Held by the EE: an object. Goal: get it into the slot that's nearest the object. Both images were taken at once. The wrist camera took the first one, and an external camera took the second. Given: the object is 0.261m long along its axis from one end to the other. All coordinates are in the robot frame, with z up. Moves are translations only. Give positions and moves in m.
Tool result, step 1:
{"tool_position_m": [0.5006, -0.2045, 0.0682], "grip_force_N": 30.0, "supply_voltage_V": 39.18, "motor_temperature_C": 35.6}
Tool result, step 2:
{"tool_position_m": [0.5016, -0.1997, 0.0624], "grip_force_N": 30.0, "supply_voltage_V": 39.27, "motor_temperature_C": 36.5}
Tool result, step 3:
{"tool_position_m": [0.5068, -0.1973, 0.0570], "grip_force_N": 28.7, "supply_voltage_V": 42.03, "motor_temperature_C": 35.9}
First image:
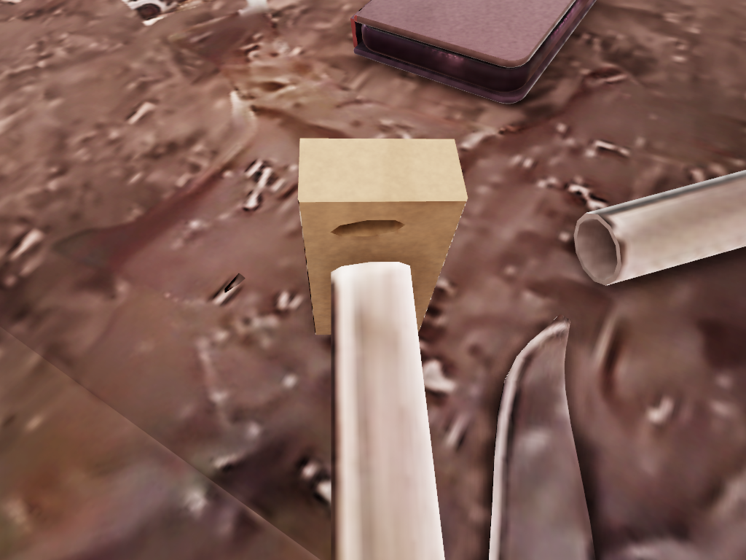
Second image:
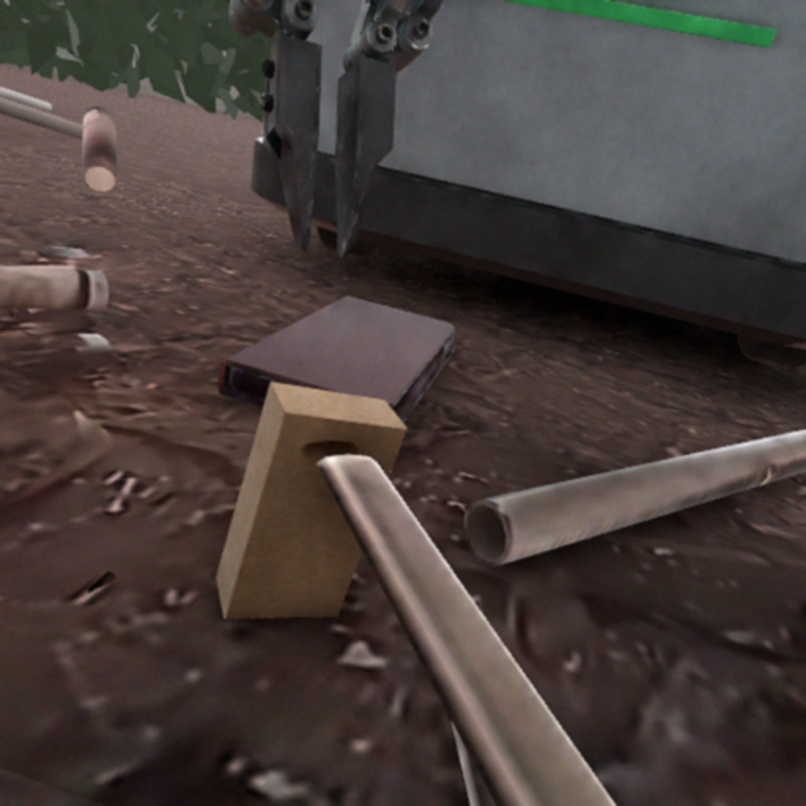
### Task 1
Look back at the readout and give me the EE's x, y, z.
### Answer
[0.5068, -0.1973, 0.0570]
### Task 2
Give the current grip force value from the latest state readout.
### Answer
28.7 N
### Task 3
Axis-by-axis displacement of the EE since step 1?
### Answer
[0.0062, 0.0072, -0.0112]
